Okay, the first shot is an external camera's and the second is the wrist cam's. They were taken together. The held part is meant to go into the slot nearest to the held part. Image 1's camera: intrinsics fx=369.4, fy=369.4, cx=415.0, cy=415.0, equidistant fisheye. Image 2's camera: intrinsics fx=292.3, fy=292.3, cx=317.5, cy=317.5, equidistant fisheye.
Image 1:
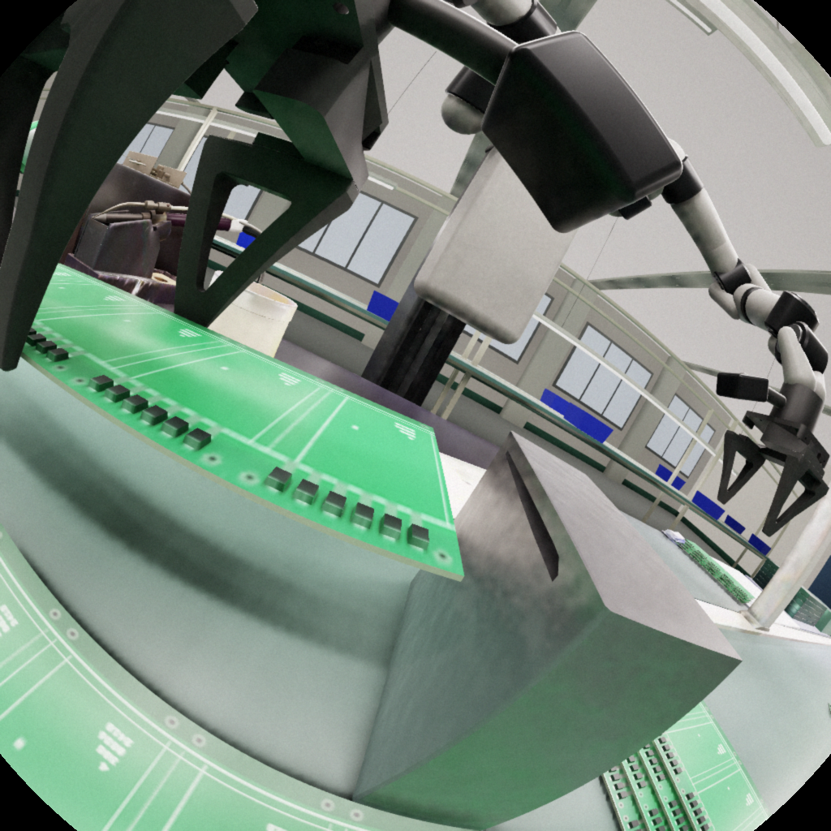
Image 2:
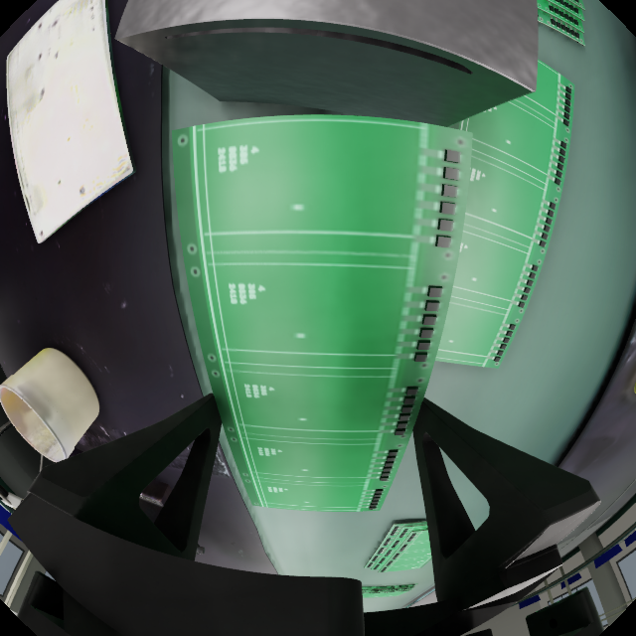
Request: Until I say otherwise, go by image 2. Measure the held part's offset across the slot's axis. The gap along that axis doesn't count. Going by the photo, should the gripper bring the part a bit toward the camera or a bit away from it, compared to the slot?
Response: A bit toward the camera, 4 mm.
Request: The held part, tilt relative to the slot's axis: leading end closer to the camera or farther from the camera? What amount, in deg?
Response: 2.7° closer
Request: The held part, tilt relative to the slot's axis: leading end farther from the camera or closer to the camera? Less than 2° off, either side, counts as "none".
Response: closer
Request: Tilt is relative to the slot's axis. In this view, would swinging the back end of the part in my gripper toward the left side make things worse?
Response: No
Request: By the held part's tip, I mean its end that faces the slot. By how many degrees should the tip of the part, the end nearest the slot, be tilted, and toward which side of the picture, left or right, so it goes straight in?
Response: 9.7° to the right
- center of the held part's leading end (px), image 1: (442, 474)
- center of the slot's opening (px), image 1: (522, 492)
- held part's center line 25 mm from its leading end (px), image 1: (348, 434)
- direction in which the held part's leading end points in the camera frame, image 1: [0.91, 0.40, 0.12]
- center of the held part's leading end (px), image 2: (319, 115)
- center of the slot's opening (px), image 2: (312, 32)
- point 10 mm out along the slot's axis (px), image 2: (305, 64)
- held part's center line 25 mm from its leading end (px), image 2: (318, 209)
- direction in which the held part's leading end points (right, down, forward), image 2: [0.01, -0.87, -0.49]
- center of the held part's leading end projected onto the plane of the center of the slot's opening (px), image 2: (334, 43)
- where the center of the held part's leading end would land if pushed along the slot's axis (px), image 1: (515, 514)
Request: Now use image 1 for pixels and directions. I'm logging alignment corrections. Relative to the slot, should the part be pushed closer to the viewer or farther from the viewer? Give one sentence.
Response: It should be pushed farther from the viewer.
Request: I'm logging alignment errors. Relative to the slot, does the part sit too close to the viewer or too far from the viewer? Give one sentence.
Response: It sits too close to the viewer.
